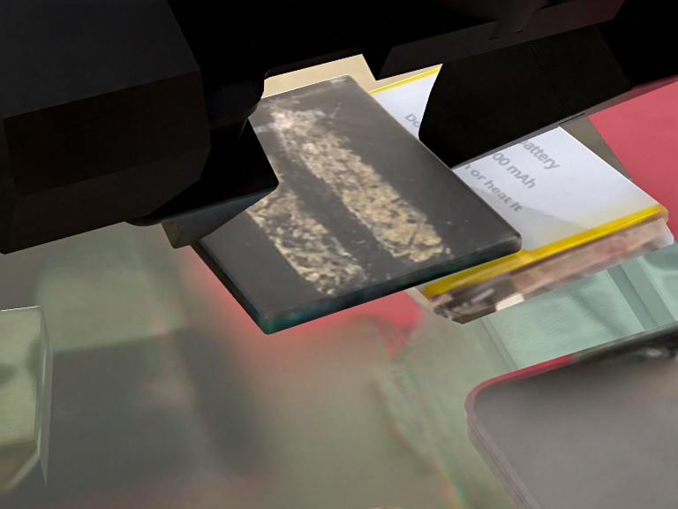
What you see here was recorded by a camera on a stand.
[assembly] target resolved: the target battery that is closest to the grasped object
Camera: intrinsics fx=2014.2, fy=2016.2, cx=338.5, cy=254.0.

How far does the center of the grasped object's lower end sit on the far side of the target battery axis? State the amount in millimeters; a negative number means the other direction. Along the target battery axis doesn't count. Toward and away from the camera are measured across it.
-20

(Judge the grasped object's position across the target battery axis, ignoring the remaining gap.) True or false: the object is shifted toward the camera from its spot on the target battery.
True

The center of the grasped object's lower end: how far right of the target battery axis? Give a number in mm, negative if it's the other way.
-32

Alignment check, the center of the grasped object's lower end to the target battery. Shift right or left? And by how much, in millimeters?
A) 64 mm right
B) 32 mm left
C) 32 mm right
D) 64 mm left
C

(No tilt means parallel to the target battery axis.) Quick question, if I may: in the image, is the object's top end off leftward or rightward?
It is off 4° rightward.

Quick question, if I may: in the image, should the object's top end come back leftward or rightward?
It should come back 4° leftward.

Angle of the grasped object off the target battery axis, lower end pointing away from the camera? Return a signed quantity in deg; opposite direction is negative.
1

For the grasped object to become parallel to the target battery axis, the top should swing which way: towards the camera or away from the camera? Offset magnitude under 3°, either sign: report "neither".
neither

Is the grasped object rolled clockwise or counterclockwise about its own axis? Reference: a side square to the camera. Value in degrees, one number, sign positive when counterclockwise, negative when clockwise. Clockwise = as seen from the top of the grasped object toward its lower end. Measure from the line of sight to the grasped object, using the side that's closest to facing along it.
28
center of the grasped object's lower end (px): [310, 202]
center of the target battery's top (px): [451, 166]
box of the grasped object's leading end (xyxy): [111, 86, 523, 339]
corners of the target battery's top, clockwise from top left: [248, 129], [471, 53], [672, 207], [427, 302]
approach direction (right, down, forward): [0.07, 0.82, 0.57]
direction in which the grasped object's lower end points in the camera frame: [0.00, 0.81, 0.59]
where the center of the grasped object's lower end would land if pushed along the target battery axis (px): [313, 227]
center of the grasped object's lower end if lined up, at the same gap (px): [450, 141]
